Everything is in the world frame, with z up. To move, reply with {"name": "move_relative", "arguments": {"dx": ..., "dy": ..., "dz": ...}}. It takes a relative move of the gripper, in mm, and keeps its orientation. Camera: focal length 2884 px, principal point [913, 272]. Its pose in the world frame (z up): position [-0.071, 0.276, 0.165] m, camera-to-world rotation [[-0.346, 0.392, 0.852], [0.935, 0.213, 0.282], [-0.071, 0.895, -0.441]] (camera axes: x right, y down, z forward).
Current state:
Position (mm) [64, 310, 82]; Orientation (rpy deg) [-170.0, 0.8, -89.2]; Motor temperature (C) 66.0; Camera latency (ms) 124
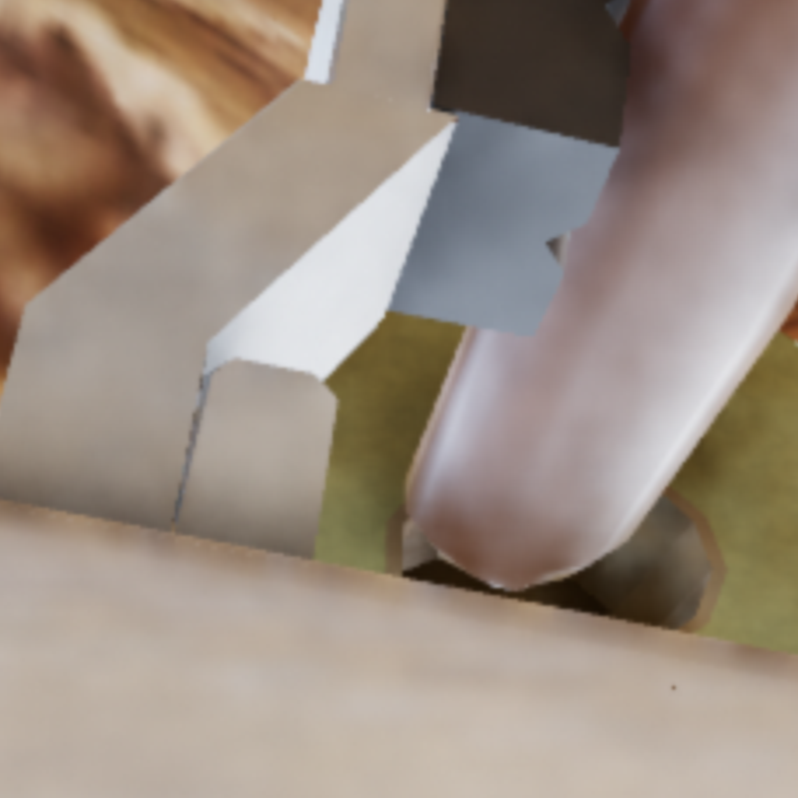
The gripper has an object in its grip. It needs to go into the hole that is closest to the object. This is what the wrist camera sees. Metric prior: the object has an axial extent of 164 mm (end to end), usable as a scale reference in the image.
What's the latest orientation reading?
[-170.0, 0.8, -89.2]
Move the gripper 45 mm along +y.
{"name": "move_relative", "arguments": {"dx": 0, "dy": 45, "dz": 0}}
